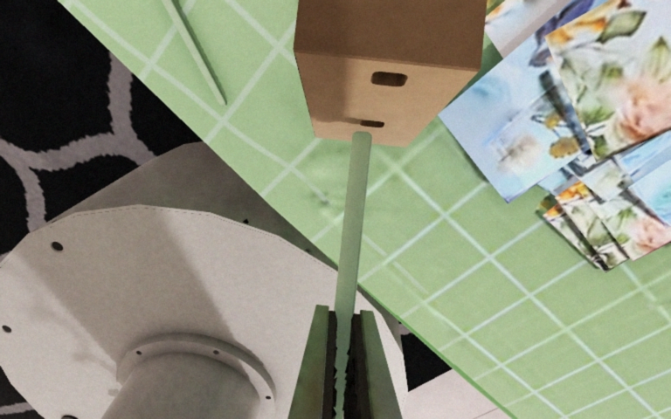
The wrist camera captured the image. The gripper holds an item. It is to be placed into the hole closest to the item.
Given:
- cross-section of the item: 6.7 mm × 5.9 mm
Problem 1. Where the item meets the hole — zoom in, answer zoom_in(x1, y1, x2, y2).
zoom_in(270, 80, 420, 230)
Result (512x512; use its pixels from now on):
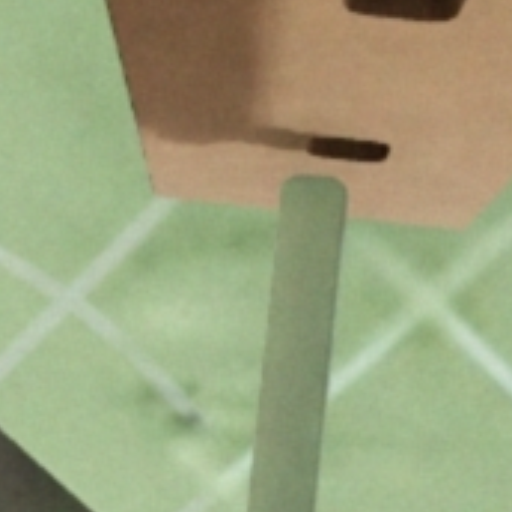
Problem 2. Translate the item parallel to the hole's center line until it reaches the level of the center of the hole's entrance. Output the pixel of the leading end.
[320, 142]
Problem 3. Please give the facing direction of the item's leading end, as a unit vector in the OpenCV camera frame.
[0.11, -0.97, 0.22]
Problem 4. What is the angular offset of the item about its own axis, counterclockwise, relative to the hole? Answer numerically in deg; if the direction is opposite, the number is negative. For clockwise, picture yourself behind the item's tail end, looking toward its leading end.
9
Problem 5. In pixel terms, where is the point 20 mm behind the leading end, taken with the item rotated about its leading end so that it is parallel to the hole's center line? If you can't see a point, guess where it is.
[295, 380]
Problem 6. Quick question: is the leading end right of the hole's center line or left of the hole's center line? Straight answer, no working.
Left
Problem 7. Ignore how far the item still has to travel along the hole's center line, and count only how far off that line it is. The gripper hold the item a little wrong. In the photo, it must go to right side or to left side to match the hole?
Right side
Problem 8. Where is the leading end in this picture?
[315, 185]
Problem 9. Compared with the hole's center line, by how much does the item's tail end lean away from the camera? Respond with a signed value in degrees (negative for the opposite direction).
-11
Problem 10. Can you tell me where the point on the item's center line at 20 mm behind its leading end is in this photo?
[296, 373]
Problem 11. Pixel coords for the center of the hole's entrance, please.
[348, 149]
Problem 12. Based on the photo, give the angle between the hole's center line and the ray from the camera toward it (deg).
74
